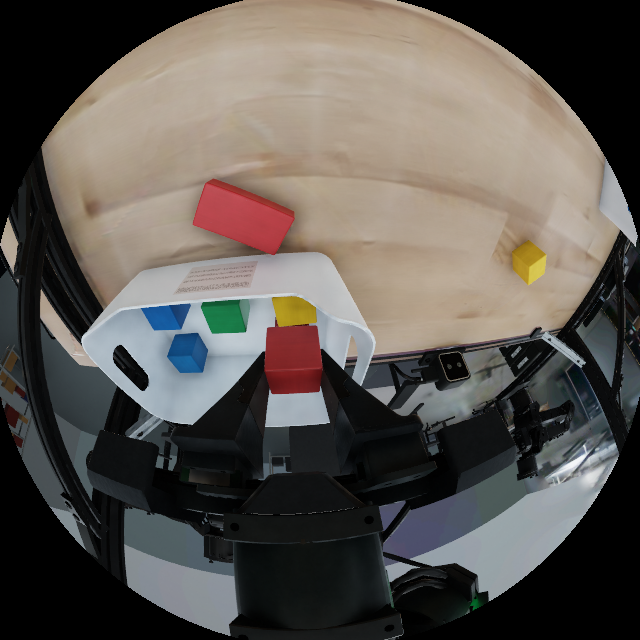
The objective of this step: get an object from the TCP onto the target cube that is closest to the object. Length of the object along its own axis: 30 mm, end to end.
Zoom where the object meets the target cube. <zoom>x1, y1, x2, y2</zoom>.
<zoom>220, 240, 380, 400</zoom>
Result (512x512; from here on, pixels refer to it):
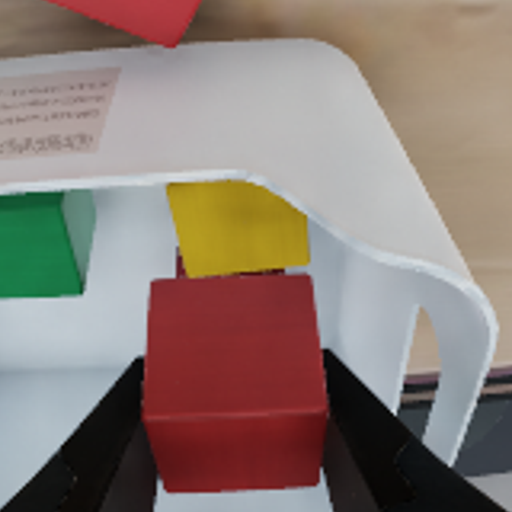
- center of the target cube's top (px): x=241, y=228
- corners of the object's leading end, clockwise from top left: x=148, y=276, x=312, y=269, x=305, y=362, x=166, y=368
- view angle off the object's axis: 53°
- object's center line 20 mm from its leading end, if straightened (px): x=236, y=407
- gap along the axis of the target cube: 27 mm
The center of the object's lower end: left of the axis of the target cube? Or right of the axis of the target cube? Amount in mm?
2 mm left
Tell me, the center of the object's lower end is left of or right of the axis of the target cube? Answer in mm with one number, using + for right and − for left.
-2
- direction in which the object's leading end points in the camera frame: [-0.10, -0.73, 0.67]
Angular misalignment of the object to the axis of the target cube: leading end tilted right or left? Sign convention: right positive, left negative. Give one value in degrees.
0
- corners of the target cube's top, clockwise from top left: x=162, y=184, x=304, y=169, x=311, y=267, x=186, y=280
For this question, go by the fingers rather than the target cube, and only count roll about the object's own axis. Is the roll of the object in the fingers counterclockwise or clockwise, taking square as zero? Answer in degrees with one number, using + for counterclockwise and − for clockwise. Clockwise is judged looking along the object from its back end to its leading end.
-1
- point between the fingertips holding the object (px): x=235, y=361
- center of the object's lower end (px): x=233, y=323
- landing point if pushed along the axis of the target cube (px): x=230, y=228
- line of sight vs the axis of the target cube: 43°
